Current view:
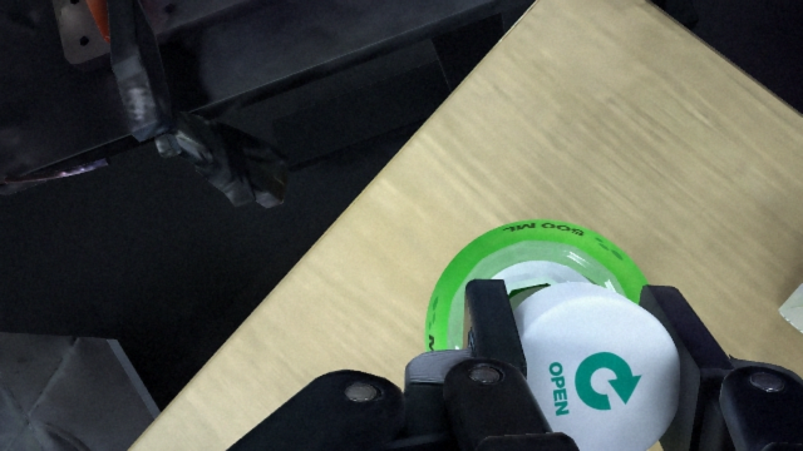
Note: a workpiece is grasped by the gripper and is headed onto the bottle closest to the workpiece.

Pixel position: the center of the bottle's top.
(537, 326)
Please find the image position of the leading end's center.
(573, 358)
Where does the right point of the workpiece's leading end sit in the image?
(651, 355)
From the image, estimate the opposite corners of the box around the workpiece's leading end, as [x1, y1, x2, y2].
[496, 281, 651, 434]
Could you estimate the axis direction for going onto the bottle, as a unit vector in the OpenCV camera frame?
[0.18, 0.16, 0.97]
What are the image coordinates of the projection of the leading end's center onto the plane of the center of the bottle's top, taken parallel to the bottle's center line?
(572, 359)
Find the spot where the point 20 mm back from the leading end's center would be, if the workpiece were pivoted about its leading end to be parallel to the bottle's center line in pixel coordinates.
(575, 357)
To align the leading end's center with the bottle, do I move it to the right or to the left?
left
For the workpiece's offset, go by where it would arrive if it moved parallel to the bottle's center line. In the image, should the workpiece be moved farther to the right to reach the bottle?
No
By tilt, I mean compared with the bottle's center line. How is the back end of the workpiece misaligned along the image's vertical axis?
Tilted down
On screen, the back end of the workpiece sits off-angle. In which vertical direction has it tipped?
Down
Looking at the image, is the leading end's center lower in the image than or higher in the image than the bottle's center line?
lower
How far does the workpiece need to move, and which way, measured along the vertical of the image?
6.7 mm toward the top
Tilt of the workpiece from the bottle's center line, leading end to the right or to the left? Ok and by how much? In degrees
left, 10°
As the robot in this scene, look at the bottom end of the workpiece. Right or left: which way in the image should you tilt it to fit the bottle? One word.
right
